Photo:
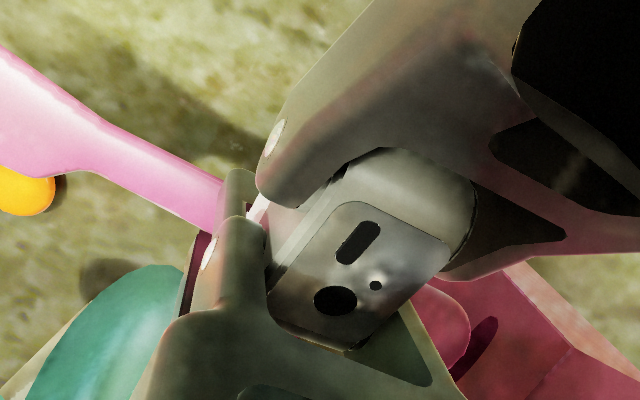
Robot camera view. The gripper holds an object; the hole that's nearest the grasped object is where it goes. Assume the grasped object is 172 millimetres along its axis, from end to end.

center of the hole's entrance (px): (469, 351)
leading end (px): (460, 356)
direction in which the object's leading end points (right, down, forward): [0.84, 0.51, 0.18]
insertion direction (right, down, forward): [0.84, 0.45, 0.31]
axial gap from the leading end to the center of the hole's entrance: 9 mm
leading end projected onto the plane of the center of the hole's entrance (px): (487, 369)
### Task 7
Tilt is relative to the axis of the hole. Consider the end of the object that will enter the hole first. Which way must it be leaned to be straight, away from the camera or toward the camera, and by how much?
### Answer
Away from the camera, 7°
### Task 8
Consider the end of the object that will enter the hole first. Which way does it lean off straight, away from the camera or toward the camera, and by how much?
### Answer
Toward the camera, 7°
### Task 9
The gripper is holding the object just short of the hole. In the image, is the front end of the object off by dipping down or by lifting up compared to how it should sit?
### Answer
down
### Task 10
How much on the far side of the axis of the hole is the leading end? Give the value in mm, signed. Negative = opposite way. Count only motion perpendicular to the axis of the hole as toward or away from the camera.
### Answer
-8
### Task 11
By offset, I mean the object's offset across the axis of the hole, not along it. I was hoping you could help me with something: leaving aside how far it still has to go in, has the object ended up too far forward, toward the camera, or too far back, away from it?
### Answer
forward
